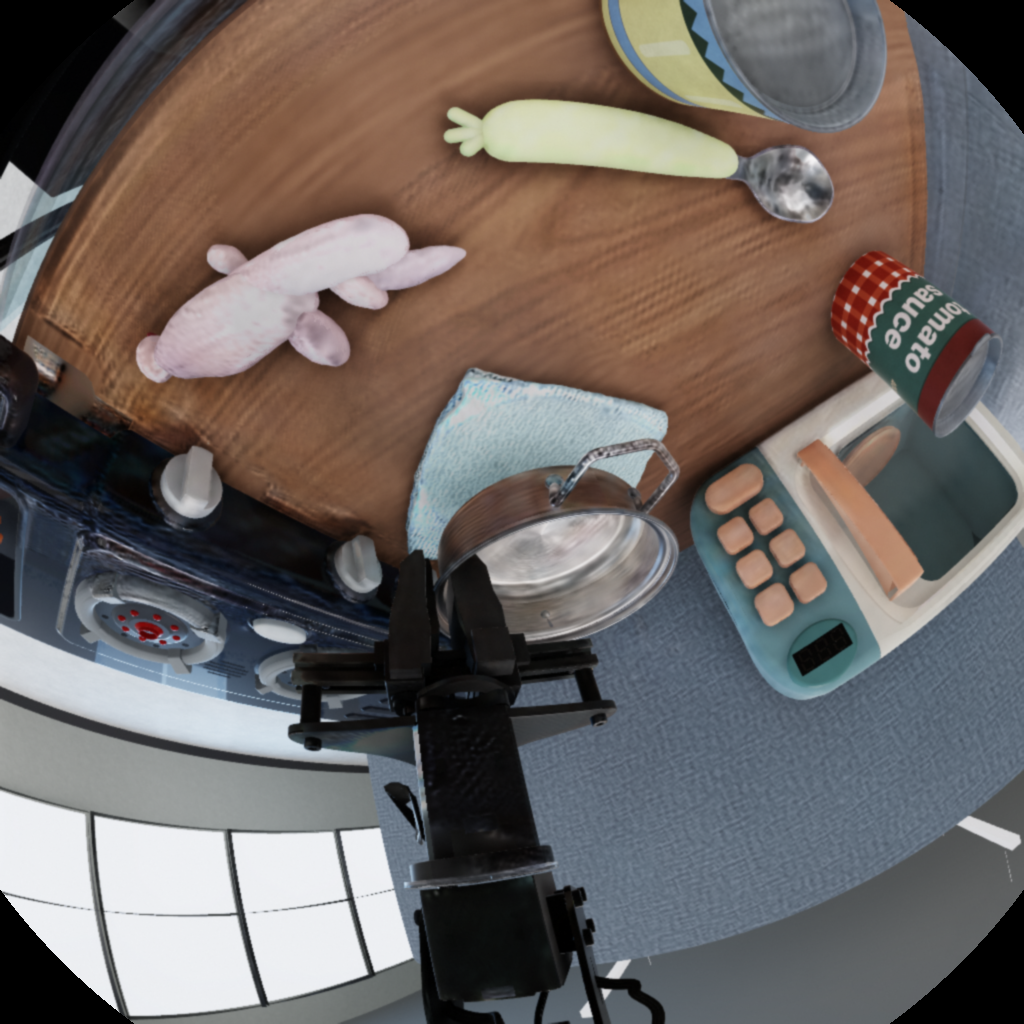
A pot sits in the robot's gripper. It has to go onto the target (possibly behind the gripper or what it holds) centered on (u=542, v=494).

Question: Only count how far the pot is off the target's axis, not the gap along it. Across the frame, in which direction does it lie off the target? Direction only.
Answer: left
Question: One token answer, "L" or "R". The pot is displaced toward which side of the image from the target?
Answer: L
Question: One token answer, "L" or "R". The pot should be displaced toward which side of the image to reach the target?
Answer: R
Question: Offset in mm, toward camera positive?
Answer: 17 mm
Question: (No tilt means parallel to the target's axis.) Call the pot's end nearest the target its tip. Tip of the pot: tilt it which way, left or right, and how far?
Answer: 3.0° to the left
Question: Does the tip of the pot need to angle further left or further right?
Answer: Further left
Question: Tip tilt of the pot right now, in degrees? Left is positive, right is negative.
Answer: -3.0°
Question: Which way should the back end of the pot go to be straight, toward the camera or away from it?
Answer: Away from the camera, by 2.4°.
